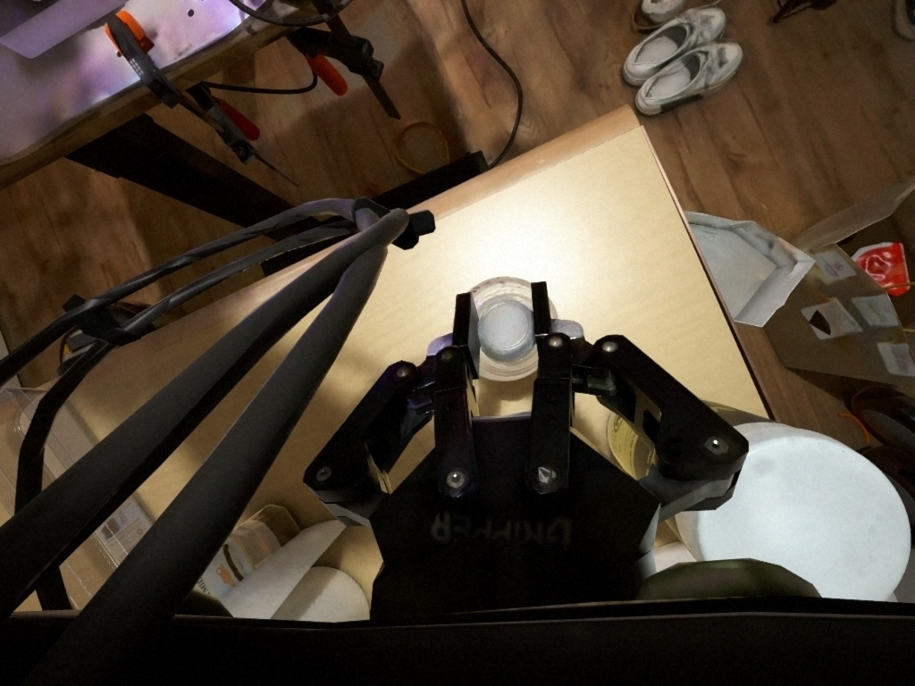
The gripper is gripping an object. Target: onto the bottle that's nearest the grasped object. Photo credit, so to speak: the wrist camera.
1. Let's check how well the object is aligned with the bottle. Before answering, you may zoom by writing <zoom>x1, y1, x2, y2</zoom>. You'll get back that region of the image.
<zoom>450, 260, 580, 390</zoom>
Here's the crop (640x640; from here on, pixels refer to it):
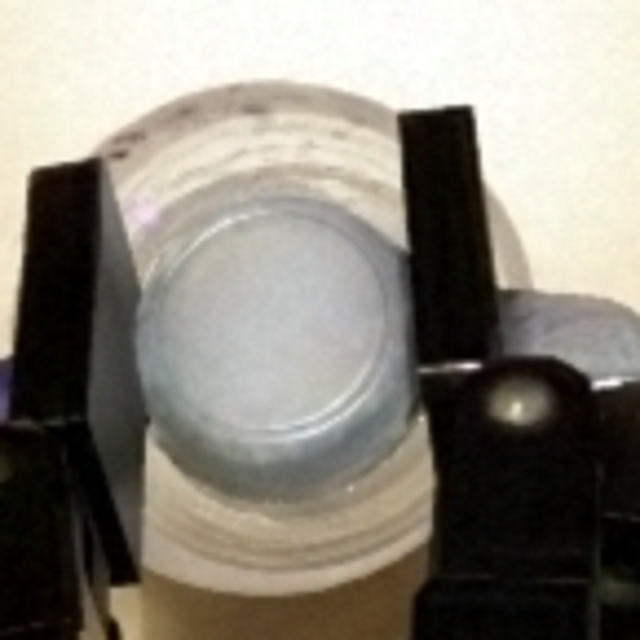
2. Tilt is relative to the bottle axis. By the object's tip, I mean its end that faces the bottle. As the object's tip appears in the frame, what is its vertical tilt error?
Tip tilted down
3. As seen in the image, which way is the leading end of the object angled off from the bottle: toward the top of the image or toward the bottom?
bottom
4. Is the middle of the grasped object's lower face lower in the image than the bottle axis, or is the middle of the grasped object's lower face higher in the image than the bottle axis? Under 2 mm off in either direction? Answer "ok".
Lower
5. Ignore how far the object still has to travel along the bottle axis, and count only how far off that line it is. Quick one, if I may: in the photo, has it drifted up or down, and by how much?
Down, 3.4 mm
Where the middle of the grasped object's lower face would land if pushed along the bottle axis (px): [287, 357]
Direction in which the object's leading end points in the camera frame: [0.23, 0.25, 0.94]
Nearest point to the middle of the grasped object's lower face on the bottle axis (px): [240, 322]
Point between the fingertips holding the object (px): [262, 214]
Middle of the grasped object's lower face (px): [284, 356]
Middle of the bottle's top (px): [244, 324]
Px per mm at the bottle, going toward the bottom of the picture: 9.8
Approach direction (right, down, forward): [0.14, -0.01, 0.99]
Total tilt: 16°
